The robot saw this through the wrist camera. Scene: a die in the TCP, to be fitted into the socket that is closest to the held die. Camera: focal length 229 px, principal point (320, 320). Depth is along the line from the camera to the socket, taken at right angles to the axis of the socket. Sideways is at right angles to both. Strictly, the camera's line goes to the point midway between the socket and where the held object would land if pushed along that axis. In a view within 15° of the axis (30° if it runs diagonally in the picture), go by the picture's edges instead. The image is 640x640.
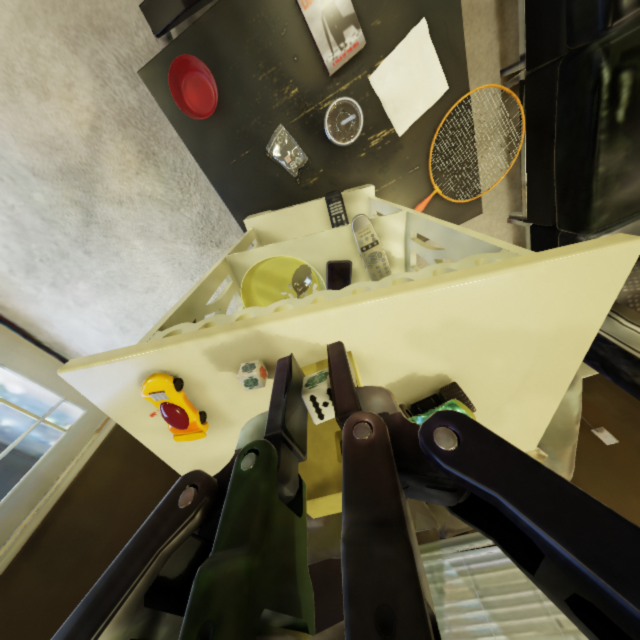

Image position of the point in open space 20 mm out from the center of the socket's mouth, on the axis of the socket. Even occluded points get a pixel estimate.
(338, 422)

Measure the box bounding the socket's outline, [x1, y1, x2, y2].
[334, 423, 369, 463]

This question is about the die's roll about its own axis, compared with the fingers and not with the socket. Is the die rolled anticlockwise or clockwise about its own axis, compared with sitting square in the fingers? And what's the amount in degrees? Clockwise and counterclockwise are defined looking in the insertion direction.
Anticlockwise, 9°

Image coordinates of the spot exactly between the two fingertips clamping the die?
(317, 364)

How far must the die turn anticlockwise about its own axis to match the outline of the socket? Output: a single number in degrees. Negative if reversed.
-8

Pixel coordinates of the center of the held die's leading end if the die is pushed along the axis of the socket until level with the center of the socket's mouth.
(350, 443)

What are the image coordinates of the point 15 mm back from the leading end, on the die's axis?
(318, 380)

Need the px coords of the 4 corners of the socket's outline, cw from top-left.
(334, 432), (362, 423), (369, 455), (338, 463)

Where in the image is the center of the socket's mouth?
(350, 442)

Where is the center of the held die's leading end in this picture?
(330, 408)

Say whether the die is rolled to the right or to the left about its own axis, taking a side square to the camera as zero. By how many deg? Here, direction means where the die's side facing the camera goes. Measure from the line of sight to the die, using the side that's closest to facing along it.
Left, 7°

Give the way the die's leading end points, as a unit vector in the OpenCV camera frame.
[0.36, 0.91, 0.22]

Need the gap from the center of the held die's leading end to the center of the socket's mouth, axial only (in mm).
32 mm

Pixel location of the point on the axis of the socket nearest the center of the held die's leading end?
(330, 408)

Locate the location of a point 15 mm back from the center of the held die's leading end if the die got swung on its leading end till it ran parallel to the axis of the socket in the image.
(318, 388)

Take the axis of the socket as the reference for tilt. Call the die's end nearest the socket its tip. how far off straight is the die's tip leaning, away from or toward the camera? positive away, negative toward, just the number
-17°

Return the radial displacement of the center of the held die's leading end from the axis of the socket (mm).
0 mm
